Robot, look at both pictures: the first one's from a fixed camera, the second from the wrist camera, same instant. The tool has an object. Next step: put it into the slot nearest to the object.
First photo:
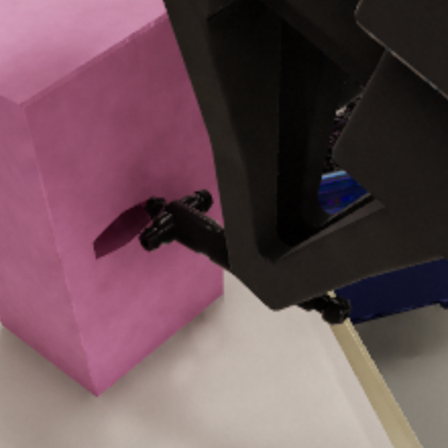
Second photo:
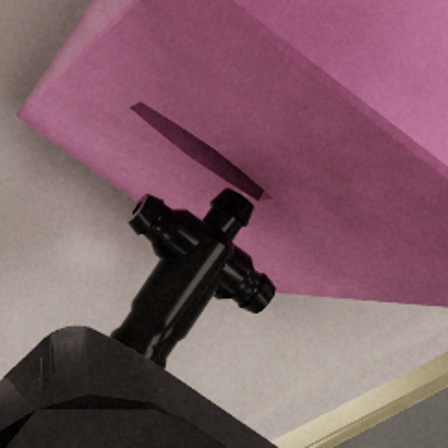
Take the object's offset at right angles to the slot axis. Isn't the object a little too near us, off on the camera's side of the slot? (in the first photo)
No
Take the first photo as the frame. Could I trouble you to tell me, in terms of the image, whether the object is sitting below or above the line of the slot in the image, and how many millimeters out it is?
Above, 7 mm
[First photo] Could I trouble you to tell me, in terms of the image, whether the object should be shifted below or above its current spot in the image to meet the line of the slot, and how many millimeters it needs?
Below, 7 mm
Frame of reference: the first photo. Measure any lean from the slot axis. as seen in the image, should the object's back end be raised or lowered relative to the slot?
it should be raised.
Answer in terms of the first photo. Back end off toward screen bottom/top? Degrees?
Toward screen bottom, 2°
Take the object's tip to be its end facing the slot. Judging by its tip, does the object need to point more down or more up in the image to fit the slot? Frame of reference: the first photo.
down
